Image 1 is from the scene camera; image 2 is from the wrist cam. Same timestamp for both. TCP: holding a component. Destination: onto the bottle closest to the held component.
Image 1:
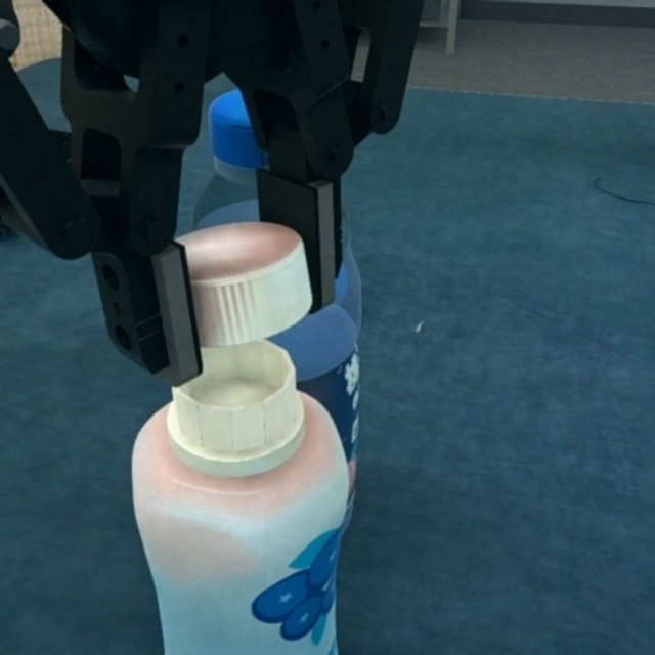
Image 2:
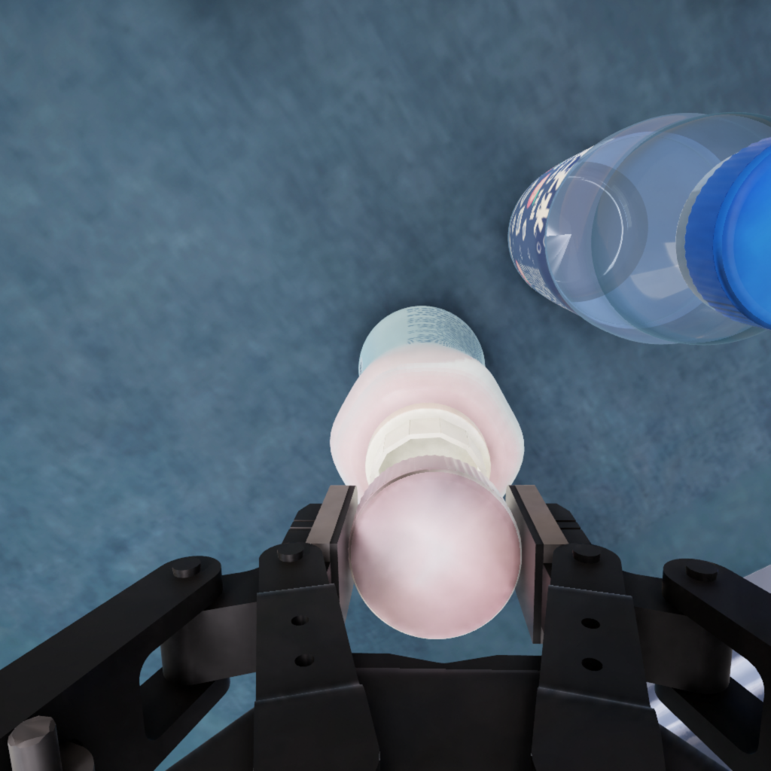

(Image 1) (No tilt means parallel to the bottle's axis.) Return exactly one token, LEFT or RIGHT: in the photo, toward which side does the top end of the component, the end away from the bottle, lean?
LEFT
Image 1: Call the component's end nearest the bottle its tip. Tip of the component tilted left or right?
Right
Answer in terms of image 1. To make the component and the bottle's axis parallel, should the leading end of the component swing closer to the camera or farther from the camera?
farther
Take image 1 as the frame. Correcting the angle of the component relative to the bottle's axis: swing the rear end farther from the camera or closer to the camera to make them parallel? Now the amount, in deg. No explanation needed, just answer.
closer, 10°
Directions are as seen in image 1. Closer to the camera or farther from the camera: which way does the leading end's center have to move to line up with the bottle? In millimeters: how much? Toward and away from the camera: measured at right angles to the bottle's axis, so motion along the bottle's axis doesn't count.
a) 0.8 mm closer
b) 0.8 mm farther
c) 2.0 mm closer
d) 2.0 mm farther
d
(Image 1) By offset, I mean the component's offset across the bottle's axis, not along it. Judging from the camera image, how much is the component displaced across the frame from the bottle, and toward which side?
2.1 mm toward the right
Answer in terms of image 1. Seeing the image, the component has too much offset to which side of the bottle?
The right
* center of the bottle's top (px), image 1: (232,371)
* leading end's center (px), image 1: (236,311)
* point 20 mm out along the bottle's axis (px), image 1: (228,310)
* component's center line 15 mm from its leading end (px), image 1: (225,258)
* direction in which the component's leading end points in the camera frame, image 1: [0.13, 0.89, 0.44]
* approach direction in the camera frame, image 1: [0.00, 0.82, 0.57]
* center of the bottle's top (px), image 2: (428,488)
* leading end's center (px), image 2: (431,532)
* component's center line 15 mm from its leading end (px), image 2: (433,551)
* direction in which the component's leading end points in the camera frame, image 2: [0.05, -0.05, 1.00]
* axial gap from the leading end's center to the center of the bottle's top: 20.8 mm
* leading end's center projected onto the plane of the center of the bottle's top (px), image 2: (430,497)
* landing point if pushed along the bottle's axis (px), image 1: (241,374)
